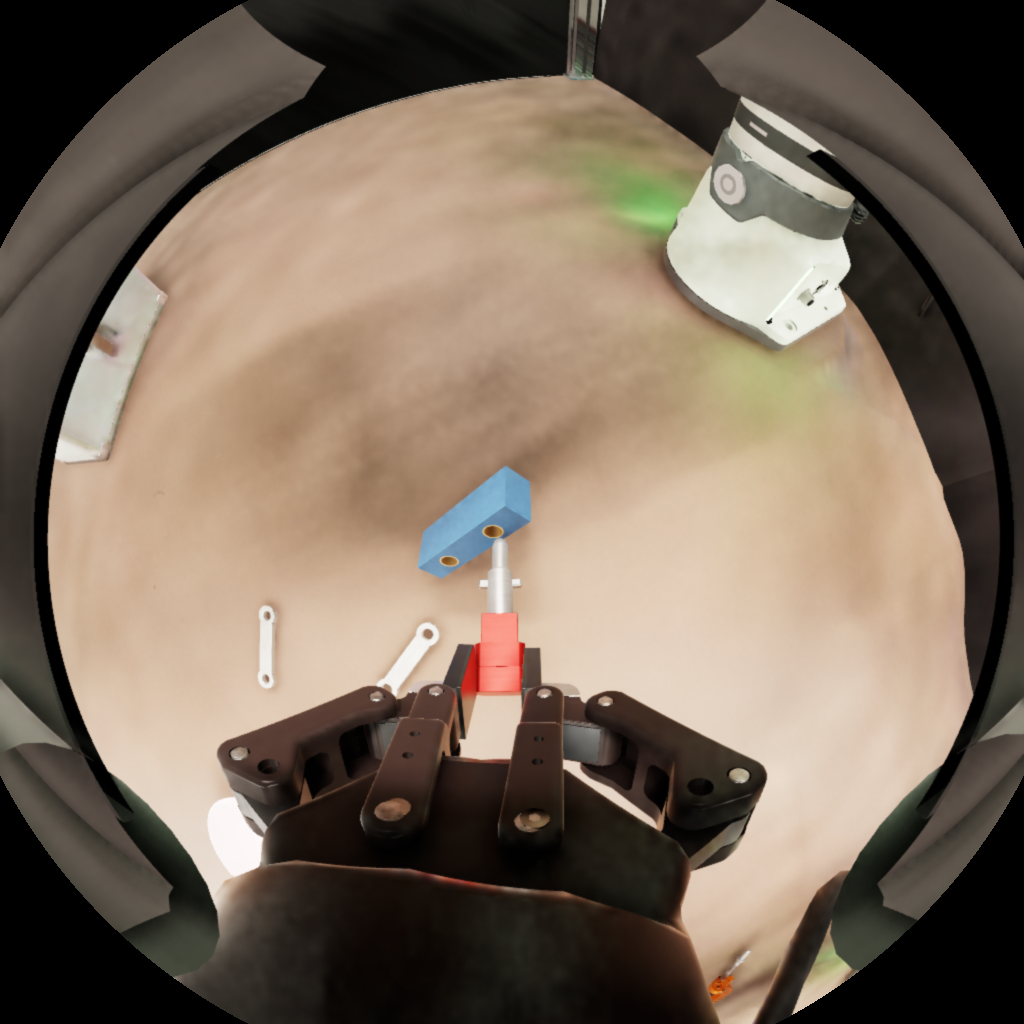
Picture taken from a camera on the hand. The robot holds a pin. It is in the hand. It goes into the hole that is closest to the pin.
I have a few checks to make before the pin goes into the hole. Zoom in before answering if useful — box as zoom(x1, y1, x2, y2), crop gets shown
zoom(460, 480, 560, 580)
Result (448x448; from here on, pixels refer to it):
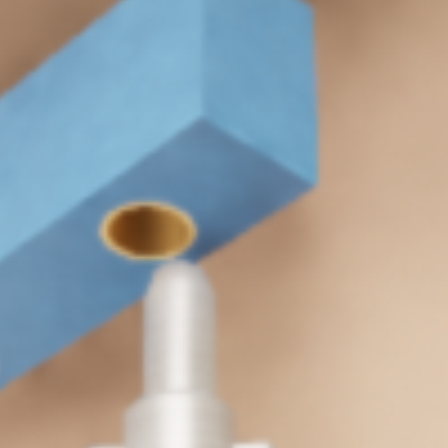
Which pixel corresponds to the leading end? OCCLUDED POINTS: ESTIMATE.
(180, 272)
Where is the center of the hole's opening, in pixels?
(148, 231)
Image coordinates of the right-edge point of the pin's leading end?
(209, 272)
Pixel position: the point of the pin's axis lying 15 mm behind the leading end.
(180, 390)
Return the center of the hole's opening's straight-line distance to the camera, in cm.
20.4 cm
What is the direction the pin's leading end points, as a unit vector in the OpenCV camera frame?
[-0.01, -0.82, 0.57]
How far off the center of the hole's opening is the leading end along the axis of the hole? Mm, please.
5.3 mm
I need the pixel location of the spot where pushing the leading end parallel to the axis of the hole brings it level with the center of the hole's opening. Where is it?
(181, 235)
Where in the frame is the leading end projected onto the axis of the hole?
(147, 269)
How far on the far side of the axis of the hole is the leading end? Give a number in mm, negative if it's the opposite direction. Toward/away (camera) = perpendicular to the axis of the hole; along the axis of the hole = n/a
0.5
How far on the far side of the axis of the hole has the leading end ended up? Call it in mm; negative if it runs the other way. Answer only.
0.5
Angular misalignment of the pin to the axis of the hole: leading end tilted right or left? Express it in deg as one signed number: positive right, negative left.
-1
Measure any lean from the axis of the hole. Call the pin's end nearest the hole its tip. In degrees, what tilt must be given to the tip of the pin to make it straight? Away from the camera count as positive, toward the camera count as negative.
+5°
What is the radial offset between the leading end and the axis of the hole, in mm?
3.8 mm
